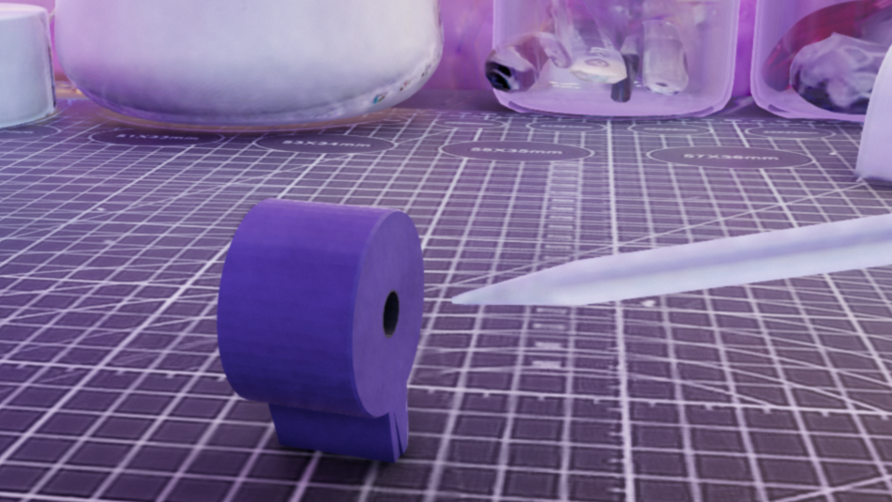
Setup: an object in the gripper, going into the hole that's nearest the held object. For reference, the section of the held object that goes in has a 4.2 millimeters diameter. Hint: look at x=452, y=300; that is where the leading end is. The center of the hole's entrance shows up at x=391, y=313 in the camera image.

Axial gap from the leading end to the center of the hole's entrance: 10.4 mm
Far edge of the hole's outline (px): x=398, y=314
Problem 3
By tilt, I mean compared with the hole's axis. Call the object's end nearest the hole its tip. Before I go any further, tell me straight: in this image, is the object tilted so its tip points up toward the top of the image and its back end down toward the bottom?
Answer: No
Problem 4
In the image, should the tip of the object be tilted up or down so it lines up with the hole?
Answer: up
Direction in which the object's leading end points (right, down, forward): [-0.91, 0.13, 0.39]
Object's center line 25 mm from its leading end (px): x=620, y=277
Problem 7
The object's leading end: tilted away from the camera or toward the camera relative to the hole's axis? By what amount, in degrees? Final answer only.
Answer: 6° away
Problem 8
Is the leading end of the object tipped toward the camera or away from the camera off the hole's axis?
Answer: Away
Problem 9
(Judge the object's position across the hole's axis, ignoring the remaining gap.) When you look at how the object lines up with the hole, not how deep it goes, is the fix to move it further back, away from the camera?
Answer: Yes
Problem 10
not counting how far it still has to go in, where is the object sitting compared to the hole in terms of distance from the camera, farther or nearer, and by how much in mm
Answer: nearer, 3.6 mm
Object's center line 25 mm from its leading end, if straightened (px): x=624, y=319
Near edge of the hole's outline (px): x=383, y=313
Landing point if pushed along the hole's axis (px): x=385, y=292
